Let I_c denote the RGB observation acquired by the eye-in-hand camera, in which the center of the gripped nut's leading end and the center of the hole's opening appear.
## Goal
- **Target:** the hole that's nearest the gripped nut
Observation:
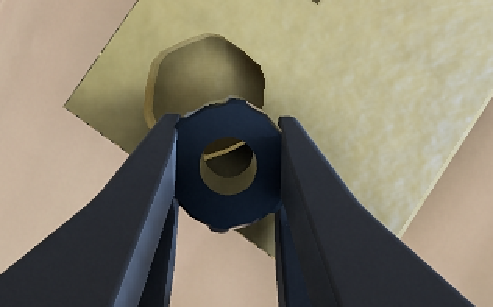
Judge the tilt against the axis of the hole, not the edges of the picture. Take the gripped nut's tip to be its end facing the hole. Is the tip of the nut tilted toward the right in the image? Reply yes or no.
no
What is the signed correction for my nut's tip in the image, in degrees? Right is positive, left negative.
4°
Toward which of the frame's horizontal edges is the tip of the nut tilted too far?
Toward the top edge
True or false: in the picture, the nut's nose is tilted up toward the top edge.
True
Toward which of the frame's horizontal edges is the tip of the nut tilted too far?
Toward the top edge
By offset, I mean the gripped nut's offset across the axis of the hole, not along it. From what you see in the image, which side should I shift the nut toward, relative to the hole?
The left
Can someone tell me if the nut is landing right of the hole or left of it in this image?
It's landing right of it.
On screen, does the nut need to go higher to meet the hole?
Yes
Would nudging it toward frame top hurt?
No
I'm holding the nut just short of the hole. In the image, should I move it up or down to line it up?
up
